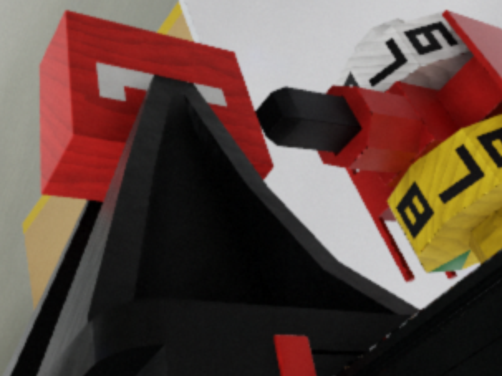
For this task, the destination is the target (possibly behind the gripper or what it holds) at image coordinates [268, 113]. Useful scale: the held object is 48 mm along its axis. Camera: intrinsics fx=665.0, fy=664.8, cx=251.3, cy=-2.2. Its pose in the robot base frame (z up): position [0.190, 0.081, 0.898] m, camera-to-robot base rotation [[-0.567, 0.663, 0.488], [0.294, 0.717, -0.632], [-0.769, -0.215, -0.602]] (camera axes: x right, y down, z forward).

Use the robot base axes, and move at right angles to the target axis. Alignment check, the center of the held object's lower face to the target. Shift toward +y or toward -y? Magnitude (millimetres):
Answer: 5.3 mm -y
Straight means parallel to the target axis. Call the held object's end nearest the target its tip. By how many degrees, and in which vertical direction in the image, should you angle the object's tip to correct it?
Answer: 3° up
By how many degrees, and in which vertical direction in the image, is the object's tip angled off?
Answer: 3° down
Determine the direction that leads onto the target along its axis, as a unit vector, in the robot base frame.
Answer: [0.00, 0.00, -1.00]
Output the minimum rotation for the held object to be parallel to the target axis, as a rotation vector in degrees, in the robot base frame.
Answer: [-7, -4, 0]
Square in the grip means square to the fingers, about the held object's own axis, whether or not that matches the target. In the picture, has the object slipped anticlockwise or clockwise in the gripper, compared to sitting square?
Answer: anticlockwise
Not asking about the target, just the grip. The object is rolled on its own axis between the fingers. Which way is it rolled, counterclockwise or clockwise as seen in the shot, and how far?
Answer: Counterclockwise, 5°
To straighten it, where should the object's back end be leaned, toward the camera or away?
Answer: It should be leaned toward the camera.
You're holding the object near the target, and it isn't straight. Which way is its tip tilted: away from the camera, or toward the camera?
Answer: toward
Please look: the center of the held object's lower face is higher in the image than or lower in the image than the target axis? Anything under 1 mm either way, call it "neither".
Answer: Lower
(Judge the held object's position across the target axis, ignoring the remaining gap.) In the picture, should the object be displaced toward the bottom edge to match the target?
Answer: No
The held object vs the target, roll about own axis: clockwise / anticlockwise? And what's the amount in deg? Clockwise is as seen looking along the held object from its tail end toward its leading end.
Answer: 7 degrees anticlockwise
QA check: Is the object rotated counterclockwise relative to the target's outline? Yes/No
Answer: Yes
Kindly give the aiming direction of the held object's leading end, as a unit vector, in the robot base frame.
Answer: [-0.08, 0.13, -0.99]
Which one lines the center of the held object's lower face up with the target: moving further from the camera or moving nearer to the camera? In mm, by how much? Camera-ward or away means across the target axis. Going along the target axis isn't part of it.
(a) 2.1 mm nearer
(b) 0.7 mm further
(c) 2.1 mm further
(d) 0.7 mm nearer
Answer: c
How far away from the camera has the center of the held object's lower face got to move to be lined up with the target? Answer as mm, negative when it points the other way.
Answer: 2.1
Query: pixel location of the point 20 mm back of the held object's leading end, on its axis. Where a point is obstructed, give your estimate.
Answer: [166, 116]
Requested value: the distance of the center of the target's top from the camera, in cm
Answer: 18.5 cm
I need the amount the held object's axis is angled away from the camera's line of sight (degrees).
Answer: 60
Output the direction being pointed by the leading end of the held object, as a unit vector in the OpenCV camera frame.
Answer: [0.84, 0.25, 0.48]
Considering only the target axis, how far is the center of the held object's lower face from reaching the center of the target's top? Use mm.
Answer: 12.1 mm
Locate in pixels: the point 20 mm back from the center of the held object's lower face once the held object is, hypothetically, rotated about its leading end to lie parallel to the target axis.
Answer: [170, 120]
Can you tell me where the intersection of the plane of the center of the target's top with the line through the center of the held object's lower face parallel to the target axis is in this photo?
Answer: [270, 133]
